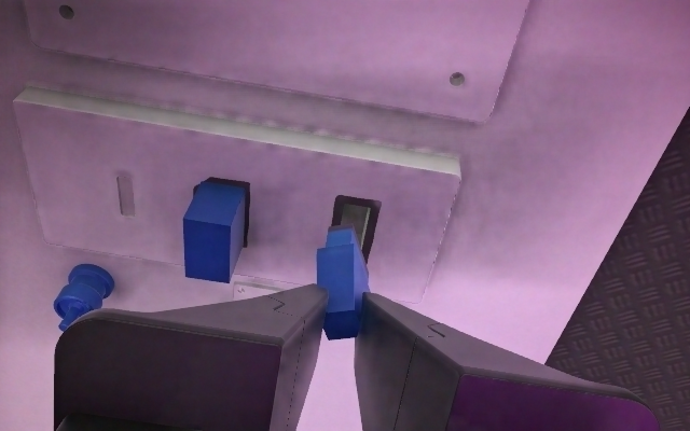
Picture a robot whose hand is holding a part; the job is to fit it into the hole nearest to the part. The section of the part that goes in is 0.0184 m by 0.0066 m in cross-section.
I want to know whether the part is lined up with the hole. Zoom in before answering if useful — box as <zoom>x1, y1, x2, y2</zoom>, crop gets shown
<zoom>270, 180, 470, 380</zoom>
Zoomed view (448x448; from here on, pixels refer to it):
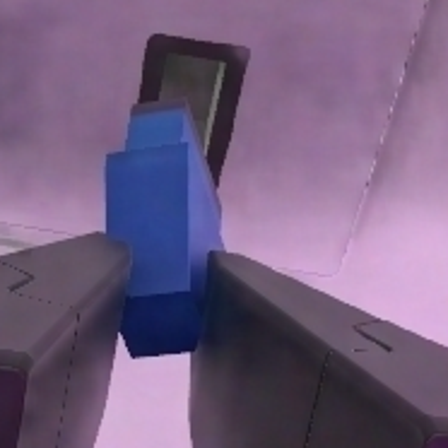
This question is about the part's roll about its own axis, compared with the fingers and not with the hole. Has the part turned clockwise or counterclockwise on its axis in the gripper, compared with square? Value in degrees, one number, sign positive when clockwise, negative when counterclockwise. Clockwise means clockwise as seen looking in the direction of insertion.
-24
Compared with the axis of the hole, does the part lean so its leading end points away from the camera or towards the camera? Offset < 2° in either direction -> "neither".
neither
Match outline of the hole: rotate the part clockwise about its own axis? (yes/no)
Yes
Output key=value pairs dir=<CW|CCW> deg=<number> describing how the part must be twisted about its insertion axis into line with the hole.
dir=CW deg=23
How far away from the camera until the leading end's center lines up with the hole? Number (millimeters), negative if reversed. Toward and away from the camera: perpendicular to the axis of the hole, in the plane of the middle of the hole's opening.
2
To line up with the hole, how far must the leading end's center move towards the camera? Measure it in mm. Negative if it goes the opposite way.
-2
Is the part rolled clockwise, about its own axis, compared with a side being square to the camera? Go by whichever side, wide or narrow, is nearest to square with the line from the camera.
No
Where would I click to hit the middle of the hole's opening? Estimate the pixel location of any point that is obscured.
(185, 116)
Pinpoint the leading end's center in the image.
(178, 157)
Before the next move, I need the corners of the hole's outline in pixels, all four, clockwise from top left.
(166, 51), (227, 61), (202, 177), (145, 167)
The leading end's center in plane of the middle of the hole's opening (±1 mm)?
No
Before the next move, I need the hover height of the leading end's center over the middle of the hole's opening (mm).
10 mm
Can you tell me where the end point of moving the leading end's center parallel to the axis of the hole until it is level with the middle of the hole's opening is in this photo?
(184, 105)
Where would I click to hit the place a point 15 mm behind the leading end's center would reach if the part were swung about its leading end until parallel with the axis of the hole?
(167, 247)
